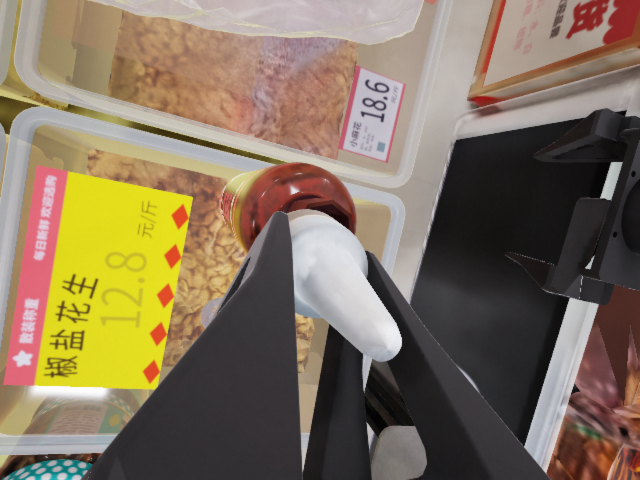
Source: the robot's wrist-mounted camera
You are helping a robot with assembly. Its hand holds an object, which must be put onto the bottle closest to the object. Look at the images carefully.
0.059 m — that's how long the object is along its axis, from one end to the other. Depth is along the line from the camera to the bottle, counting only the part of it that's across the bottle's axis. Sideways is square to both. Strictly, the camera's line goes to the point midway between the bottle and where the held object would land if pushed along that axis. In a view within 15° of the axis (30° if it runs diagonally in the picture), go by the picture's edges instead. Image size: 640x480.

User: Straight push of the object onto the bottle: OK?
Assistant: Not yet. Tilt the object's back end 6.4° up in the image, pivoting on its leading end. Move the object 0.0087 m up in the image and 0.0053 m away from the camera. Then slide it straight on.
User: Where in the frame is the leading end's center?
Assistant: (304, 251)
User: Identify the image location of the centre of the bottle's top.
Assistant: (324, 232)
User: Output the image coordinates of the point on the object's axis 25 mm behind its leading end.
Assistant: (327, 279)
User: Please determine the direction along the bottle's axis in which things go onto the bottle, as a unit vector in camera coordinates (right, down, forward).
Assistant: [-0.32, -0.14, 0.94]
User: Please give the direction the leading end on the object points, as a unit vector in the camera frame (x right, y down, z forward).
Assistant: [-0.28, -0.25, 0.93]
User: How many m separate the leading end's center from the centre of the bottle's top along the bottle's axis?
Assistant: 0.0049 m
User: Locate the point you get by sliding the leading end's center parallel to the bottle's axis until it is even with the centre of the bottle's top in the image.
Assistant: (300, 249)
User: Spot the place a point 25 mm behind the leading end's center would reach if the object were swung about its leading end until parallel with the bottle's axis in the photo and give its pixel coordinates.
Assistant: (331, 268)
